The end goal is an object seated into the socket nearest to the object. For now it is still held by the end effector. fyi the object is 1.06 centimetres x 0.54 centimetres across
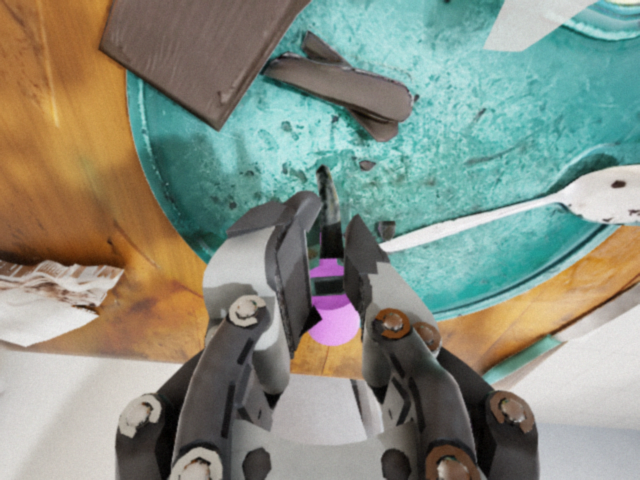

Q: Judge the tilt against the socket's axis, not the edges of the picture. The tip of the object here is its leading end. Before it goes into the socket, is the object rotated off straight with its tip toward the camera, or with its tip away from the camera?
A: It's rotated with its tip toward the camera.

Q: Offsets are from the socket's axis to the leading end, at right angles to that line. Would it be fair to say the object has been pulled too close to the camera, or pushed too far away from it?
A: pulled

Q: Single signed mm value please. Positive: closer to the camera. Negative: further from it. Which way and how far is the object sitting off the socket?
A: 8

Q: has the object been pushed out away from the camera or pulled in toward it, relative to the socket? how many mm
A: pulled in toward the camera, 8 mm

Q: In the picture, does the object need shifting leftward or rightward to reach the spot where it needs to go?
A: It needs shifting leftward.

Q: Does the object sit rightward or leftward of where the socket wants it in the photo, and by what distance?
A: Rightward, 3 mm
